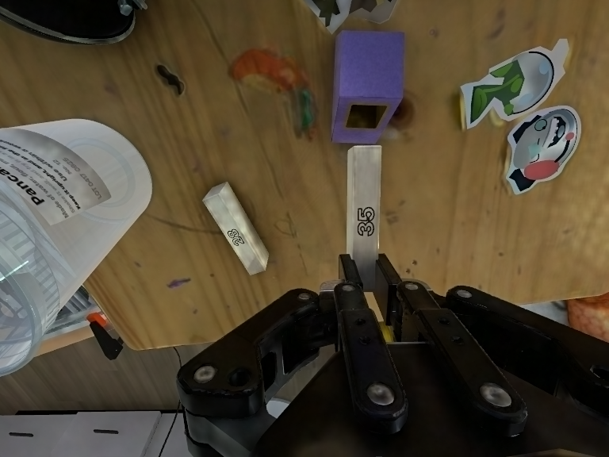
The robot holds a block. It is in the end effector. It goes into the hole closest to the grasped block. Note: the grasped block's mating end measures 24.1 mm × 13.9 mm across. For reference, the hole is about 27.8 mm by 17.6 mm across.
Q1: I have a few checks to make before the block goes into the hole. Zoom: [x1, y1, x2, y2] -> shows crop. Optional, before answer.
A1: [200, 50, 490, 340]
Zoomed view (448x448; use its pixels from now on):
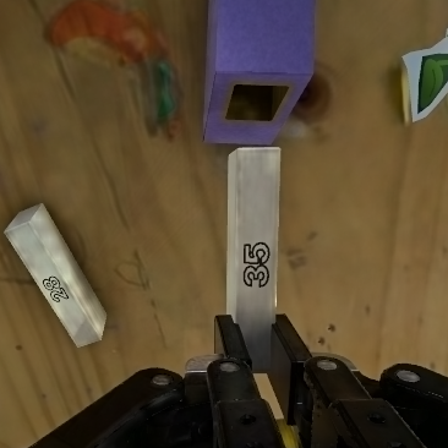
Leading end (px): (252,150)
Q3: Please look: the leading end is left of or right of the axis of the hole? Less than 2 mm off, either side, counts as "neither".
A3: neither
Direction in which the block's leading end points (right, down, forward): [-0.01, -0.99, -0.17]
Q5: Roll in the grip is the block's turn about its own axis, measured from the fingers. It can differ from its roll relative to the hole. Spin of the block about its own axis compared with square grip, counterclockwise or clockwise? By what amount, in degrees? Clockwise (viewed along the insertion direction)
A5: 0°
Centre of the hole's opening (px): (254,104)
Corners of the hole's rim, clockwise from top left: (234,84), (289,86), (271,121), (225,119)
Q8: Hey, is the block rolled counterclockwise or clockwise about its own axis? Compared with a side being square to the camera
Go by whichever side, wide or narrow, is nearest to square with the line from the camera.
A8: Clockwise
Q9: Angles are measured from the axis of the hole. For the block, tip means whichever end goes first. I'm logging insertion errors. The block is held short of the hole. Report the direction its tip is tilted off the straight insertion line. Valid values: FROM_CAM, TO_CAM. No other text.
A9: TO_CAM
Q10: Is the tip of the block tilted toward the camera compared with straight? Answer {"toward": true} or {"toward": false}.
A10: {"toward": true}
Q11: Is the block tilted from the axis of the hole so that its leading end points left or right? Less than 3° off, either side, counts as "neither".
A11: neither
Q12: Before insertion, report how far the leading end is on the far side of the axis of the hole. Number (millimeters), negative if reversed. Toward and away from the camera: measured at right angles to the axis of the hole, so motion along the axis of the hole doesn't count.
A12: -4
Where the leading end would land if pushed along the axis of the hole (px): (254,99)
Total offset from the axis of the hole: 4 mm
